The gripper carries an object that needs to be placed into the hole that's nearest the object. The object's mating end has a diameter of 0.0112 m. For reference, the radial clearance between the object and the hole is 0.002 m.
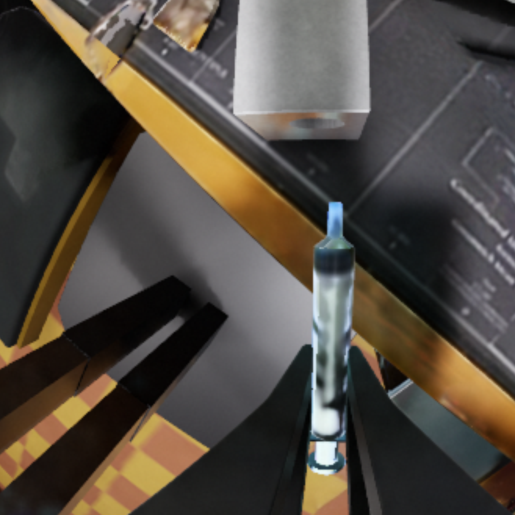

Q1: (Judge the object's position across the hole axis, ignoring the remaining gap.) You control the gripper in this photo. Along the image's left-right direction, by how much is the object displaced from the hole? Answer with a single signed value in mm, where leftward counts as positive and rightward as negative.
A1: -5.1 mm
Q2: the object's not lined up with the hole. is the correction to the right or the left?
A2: to the left
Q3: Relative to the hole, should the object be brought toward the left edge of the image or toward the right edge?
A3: It should be brought toward the left edge.
